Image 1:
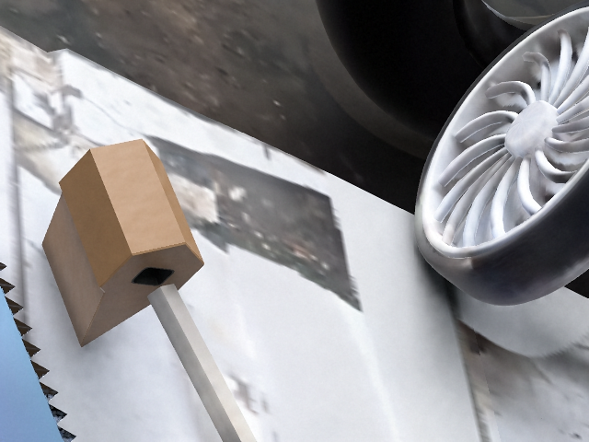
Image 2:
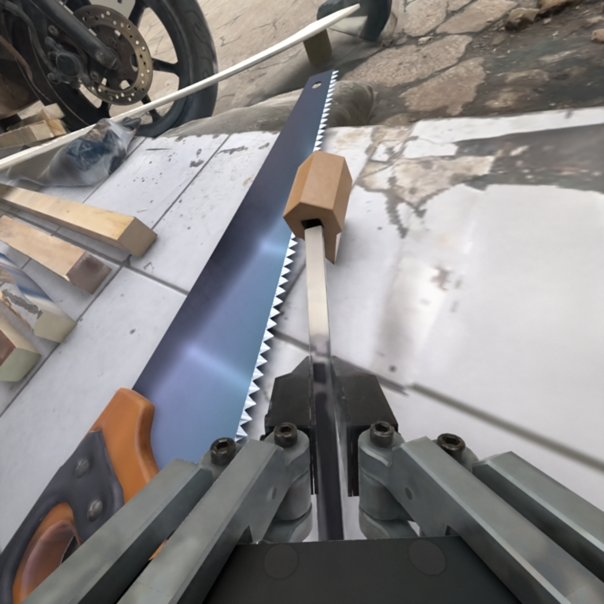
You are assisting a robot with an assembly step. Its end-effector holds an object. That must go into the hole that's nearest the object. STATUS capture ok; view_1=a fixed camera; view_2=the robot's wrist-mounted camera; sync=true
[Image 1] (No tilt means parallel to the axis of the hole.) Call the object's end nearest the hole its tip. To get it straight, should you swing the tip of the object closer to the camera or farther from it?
farther

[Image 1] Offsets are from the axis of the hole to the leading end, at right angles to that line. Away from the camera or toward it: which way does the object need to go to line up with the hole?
toward

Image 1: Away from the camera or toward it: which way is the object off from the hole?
away

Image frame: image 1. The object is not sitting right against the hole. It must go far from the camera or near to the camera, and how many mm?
Near to the camera, by 2 mm.

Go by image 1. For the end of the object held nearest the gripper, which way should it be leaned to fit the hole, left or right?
left

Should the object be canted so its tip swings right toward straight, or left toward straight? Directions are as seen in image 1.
Right
